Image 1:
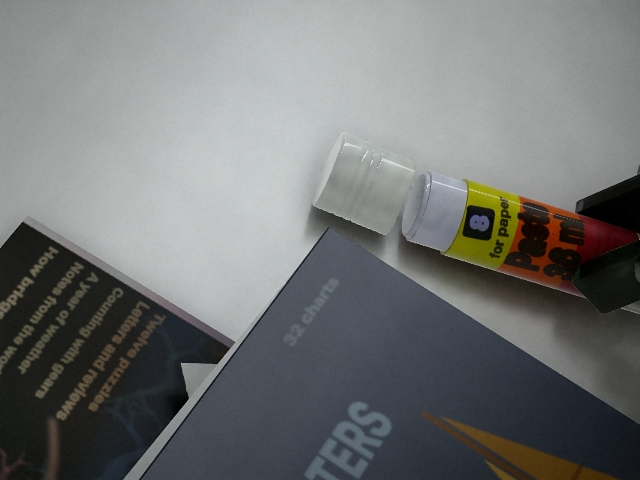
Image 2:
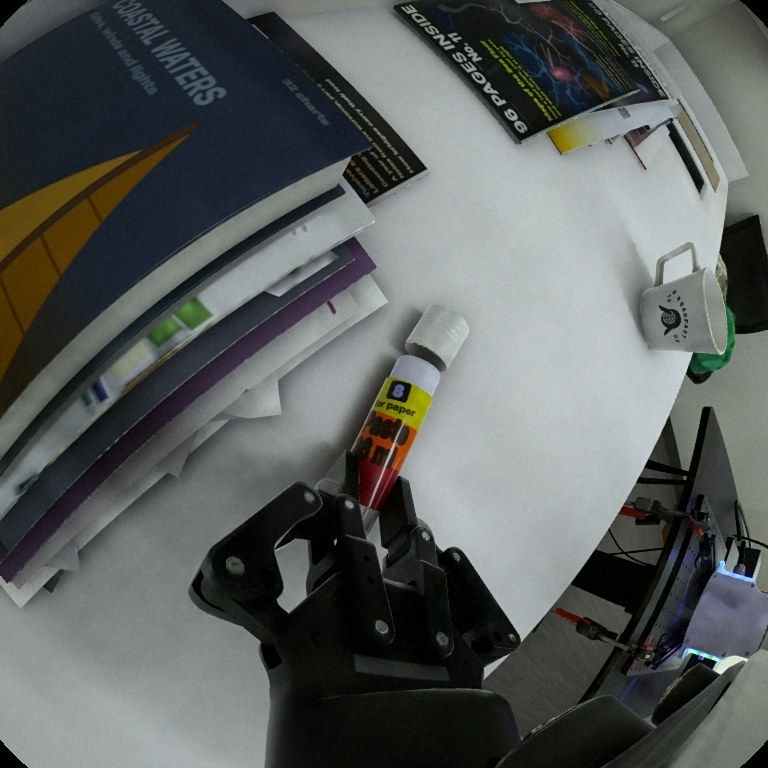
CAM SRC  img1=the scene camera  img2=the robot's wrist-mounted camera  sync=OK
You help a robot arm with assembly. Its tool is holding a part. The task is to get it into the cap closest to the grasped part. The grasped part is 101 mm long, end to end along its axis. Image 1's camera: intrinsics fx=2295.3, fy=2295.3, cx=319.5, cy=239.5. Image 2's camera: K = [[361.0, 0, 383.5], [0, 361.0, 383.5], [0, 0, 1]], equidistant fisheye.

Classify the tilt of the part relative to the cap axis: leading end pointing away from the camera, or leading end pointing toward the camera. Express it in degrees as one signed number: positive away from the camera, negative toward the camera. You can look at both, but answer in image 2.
-1

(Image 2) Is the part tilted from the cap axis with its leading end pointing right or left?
Left

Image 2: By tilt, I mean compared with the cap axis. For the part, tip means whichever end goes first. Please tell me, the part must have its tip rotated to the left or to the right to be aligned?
To the right.

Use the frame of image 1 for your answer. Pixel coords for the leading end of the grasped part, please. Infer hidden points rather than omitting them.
(413, 204)

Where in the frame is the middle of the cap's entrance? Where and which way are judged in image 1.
(399, 198)

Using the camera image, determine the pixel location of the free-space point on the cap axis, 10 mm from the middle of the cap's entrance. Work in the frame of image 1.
(424, 209)

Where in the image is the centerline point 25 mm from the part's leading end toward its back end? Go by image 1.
(476, 223)

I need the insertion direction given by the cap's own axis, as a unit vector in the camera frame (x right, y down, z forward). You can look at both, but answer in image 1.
[-0.92, -0.38, -0.12]

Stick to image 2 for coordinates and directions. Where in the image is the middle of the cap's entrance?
(425, 357)

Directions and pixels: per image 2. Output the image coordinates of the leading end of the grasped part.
(420, 365)

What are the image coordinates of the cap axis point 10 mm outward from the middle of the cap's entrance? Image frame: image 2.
(416, 371)

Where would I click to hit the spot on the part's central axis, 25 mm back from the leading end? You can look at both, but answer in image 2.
(402, 403)

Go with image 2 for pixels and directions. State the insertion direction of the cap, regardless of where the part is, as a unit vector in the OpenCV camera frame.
[0.53, -0.81, 0.24]

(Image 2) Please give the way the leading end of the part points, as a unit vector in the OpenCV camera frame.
[0.43, -0.88, 0.22]

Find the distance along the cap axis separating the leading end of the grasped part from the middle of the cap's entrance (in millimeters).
5.3

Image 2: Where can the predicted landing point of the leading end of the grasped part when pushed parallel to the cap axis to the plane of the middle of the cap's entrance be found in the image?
(425, 358)

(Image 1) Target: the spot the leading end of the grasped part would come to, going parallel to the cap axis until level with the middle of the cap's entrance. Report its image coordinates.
(399, 198)
